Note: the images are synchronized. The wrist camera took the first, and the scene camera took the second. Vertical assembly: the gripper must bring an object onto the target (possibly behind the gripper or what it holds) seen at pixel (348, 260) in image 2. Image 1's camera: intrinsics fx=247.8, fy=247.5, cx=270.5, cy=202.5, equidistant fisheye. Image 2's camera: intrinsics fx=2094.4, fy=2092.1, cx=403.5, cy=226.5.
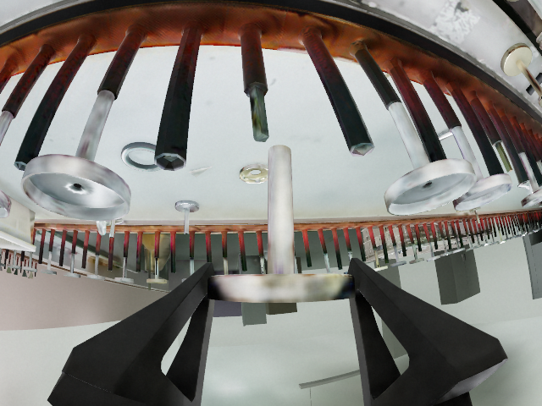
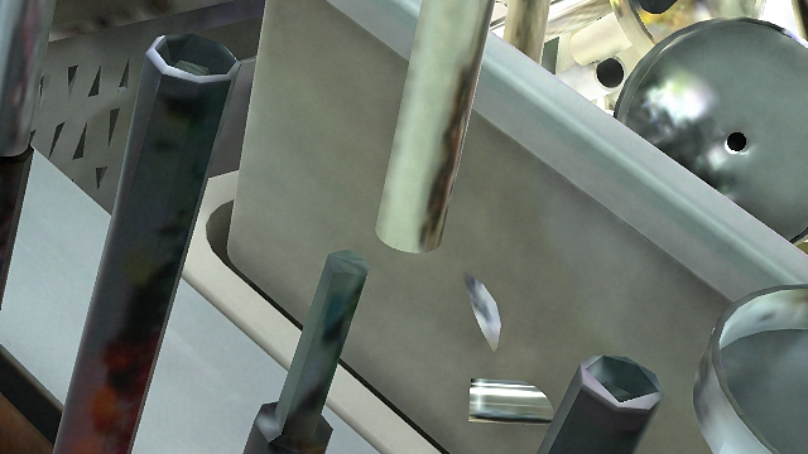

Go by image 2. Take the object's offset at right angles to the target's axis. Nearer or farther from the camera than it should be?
nearer

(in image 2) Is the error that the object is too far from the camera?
No

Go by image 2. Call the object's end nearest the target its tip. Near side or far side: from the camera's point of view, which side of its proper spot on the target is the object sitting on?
Near side

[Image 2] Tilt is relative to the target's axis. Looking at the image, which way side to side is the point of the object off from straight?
Right

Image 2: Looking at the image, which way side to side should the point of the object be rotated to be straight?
Left

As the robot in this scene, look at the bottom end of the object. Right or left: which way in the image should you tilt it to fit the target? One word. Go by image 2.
left

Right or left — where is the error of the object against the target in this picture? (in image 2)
Right

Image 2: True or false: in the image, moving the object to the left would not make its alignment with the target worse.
True
